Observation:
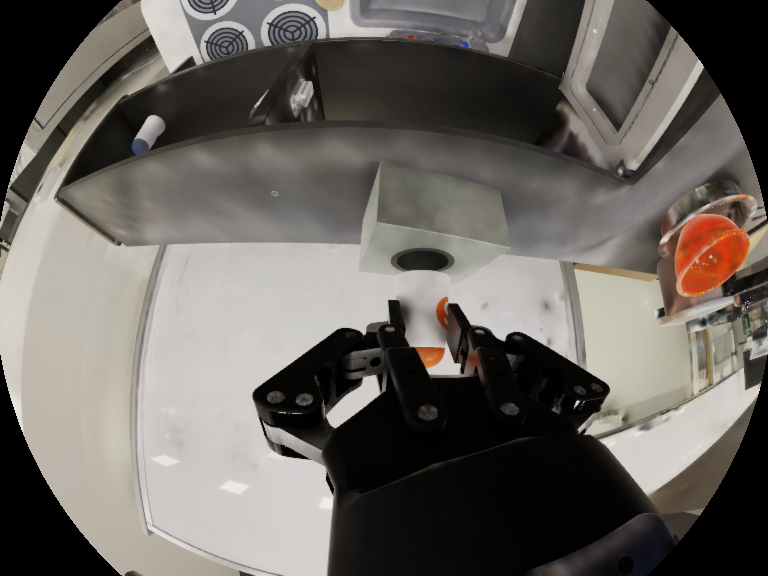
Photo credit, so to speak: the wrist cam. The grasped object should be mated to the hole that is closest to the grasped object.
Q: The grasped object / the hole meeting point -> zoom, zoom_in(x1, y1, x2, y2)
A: zoom_in(310, 220, 520, 430)
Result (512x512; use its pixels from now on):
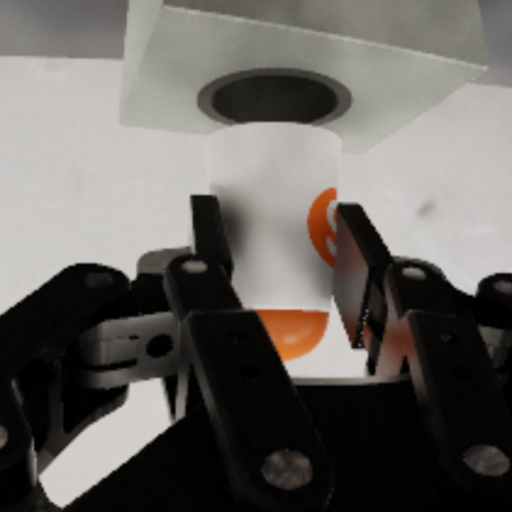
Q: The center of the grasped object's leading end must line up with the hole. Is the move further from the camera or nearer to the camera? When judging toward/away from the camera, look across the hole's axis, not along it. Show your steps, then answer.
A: Leading end at (273, 143), hole at (274, 103)
Gap along the axis ≈ 17.3 mm
Pushed straight in, it lands at (273, 84)
Its miss has a component of 18.4 px nearer to the camera
Scale that way ≈ 1.46 px/mm
Offset = 18.4 / 1.46 = 12.6 mm
=> Further
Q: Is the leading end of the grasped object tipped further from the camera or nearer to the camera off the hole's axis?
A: Nearer
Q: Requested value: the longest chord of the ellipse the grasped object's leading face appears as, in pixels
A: 136 px
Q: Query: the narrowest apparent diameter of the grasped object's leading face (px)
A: 39 px
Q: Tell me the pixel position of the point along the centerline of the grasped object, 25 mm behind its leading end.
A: (272, 236)
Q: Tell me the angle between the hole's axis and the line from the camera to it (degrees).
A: 66 degrees
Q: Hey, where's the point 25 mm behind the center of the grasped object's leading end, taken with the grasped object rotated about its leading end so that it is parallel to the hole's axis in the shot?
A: (273, 235)
